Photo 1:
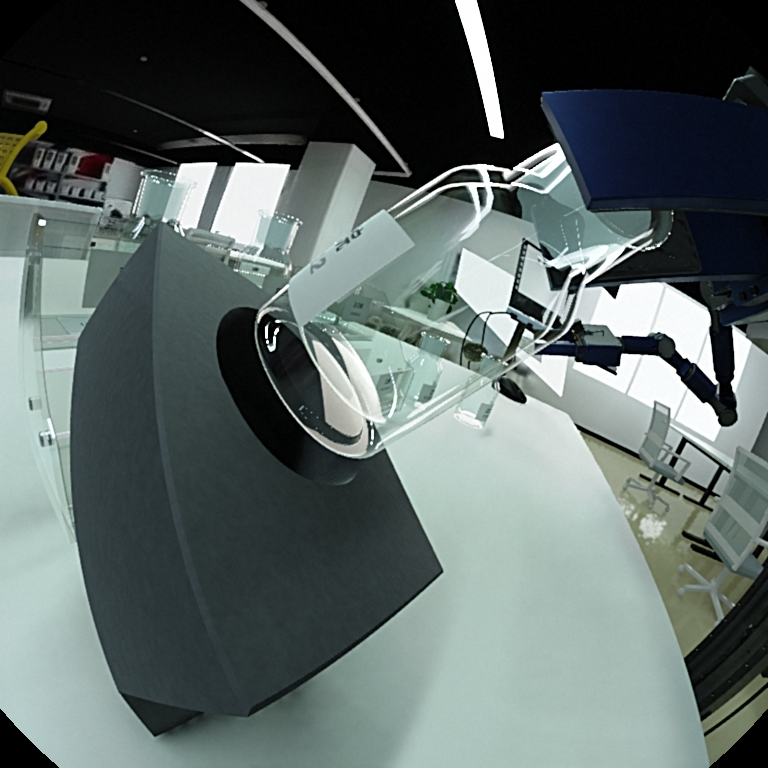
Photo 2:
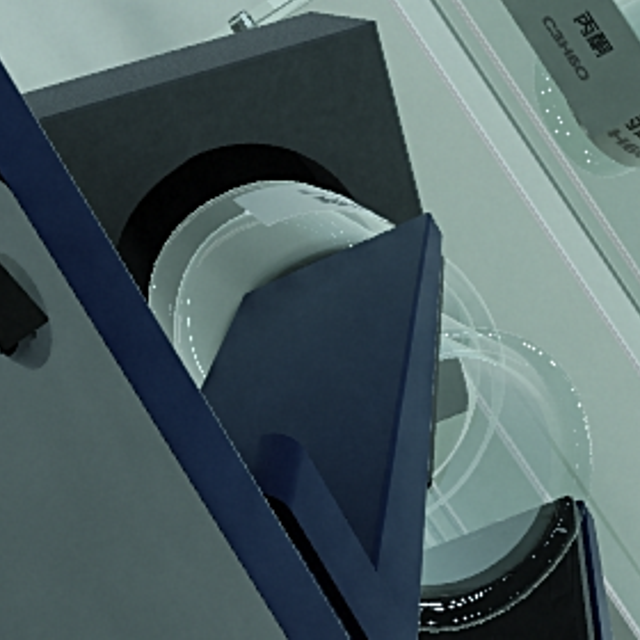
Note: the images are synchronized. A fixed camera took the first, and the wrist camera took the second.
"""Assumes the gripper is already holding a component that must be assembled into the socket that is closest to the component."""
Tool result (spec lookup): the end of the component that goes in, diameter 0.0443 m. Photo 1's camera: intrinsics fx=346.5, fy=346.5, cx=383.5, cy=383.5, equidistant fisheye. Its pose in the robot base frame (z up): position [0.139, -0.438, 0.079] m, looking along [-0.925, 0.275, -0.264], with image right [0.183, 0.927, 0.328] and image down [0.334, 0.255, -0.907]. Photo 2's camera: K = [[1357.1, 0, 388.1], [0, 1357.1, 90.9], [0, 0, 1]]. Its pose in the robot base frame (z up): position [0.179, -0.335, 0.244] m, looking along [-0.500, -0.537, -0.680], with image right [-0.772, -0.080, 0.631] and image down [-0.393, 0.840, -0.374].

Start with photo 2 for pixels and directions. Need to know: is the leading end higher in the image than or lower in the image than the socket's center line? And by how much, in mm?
lower, 3.8 mm
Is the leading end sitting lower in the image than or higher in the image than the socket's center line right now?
lower
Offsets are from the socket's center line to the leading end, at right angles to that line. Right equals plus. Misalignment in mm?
3.4 mm
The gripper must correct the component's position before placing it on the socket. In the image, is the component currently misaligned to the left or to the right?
To the right
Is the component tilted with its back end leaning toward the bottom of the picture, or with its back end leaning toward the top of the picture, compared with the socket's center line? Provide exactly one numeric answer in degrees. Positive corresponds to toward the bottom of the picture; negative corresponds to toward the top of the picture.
0
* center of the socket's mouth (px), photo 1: (297, 390)
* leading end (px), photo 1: (317, 379)
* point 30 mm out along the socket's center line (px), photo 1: (407, 314)
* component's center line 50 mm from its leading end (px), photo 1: (497, 258)
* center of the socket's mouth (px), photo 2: (246, 275)
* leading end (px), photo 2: (269, 299)
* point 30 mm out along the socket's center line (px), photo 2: (288, 318)
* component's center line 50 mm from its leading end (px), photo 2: (353, 383)
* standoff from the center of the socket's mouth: 3.5 mm
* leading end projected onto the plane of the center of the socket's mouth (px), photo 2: (265, 295)
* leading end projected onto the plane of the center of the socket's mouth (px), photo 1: (306, 387)
